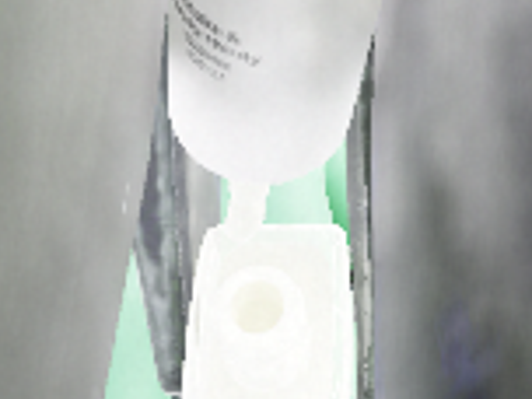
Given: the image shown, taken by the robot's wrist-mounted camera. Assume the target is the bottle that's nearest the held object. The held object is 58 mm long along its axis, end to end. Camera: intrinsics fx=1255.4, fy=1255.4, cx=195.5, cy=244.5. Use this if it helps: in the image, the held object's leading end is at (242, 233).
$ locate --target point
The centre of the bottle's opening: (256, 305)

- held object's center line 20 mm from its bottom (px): (254, 143)
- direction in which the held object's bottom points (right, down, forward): [-0.02, 0.40, 0.92]
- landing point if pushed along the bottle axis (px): (257, 308)
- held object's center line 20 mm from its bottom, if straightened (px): (225, 141)
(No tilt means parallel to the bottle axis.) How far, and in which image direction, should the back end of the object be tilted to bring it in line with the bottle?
7° to the left
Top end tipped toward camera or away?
toward
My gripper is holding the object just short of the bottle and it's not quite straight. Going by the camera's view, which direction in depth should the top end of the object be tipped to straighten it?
Away from the camera
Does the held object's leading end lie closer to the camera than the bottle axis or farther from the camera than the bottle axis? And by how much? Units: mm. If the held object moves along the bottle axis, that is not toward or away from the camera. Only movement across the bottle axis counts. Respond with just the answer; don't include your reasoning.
0.4 mm closer
